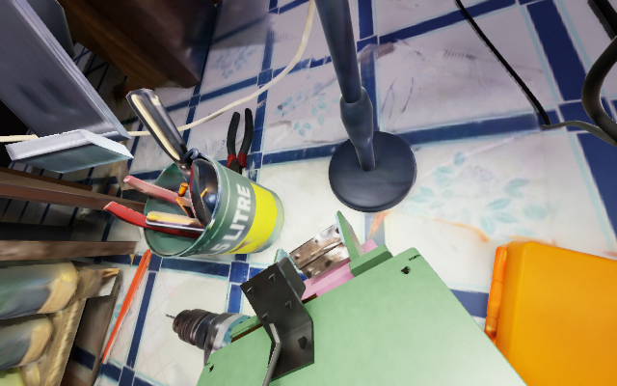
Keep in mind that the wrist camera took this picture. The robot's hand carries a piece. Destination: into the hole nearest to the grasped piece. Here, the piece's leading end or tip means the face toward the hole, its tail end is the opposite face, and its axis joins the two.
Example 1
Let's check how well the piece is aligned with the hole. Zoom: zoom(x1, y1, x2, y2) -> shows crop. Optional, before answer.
zoom(290, 220, 400, 330)
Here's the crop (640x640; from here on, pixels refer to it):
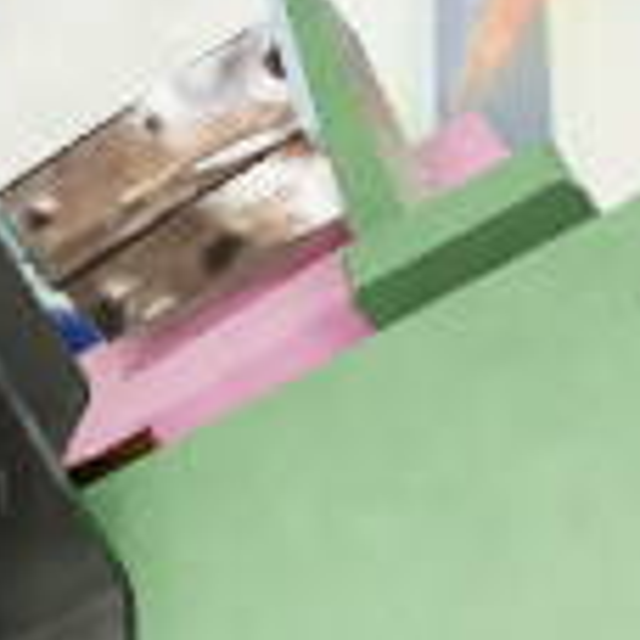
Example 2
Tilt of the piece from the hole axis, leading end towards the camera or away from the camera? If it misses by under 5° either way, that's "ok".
ok
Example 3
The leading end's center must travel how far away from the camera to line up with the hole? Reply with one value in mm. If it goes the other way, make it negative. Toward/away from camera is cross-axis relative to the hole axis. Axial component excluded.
+7.7
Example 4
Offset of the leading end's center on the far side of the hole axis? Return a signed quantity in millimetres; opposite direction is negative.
-7.7
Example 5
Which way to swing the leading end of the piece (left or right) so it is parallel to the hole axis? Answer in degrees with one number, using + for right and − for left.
+1
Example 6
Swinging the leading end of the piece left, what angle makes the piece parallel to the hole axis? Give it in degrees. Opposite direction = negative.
-1
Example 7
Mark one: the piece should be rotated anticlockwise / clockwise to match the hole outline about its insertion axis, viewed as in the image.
anticlockwise
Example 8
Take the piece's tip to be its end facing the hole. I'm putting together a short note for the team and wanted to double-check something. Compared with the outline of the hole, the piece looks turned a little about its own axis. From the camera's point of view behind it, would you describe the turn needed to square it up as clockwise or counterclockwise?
Counterclockwise
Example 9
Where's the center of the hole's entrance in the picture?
(273, 281)
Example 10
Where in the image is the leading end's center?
(256, 262)
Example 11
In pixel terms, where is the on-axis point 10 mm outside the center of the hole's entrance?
(244, 243)
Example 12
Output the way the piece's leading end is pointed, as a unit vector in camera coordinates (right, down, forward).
[0.58, 0.81, 0.09]
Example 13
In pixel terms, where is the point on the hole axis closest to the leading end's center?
(245, 245)
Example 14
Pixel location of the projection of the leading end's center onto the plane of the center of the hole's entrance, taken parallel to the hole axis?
(285, 299)
